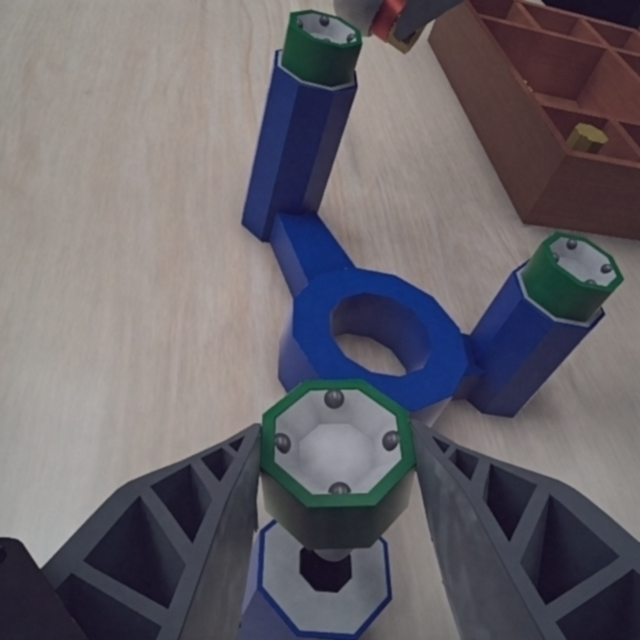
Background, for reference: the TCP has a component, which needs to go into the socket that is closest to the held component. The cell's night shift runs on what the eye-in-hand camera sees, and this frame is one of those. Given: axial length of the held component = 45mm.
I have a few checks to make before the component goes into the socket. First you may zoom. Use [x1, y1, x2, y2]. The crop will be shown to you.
[240, 430, 430, 620]
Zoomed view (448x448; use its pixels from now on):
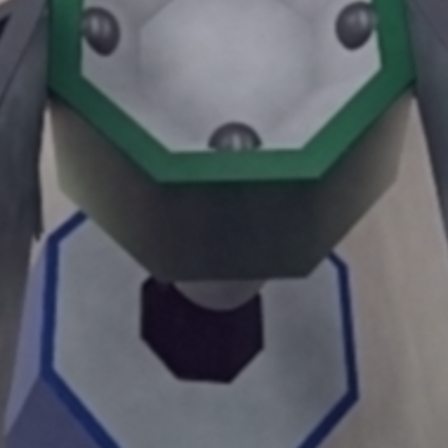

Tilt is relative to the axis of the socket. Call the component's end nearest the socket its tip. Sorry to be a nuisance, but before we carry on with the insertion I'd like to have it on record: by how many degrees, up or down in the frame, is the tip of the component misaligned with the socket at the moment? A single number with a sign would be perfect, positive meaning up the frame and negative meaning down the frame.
-3°

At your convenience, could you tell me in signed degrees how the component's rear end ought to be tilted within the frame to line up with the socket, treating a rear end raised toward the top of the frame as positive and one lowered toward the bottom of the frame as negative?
-3°

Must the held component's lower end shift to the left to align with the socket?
No

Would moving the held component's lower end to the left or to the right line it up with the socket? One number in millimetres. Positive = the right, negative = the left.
1.5

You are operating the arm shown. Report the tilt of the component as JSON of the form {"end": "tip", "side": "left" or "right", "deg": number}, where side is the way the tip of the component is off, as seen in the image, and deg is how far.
{"end": "tip", "side": "right", "deg": 15}

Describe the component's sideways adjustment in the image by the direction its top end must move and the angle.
Right, 15°

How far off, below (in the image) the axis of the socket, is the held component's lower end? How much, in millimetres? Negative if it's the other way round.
-0.6

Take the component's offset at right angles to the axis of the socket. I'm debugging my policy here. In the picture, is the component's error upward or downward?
Upward
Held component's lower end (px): (218, 265)
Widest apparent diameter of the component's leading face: 99 px
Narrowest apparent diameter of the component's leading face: 95 px
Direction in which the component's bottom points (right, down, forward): [0.00, 0.72, 0.69]
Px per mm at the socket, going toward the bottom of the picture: 9.0
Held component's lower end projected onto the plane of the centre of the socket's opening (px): (189, 309)
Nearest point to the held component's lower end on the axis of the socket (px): (232, 273)
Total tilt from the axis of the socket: 15 degrees
